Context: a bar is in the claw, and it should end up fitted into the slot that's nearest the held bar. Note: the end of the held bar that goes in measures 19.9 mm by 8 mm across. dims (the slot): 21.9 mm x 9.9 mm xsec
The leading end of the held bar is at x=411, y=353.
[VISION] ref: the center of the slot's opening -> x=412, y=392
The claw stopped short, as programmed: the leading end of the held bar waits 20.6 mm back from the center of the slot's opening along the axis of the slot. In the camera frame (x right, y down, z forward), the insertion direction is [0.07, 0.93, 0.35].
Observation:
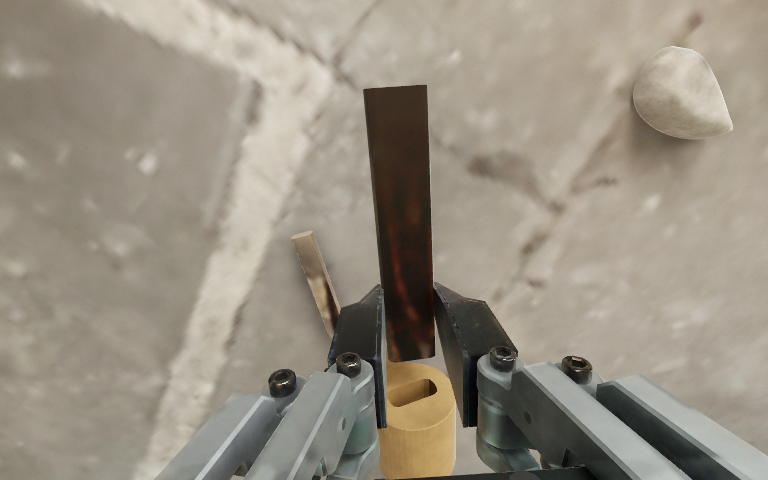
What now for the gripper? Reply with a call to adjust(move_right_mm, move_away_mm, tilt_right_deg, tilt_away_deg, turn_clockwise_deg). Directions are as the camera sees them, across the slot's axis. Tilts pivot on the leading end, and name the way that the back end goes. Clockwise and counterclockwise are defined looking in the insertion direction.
adjust(-0.6, 0.3, 0, 0, -13)
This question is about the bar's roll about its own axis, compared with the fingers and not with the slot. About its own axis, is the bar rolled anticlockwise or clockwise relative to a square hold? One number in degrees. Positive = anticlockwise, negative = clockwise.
7
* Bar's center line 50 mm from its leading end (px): x=405, y=240
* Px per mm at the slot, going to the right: 2.3
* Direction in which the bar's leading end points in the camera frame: [0.08, 0.93, 0.35]
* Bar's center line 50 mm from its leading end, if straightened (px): x=405, y=240
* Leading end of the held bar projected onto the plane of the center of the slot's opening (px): x=413, y=392
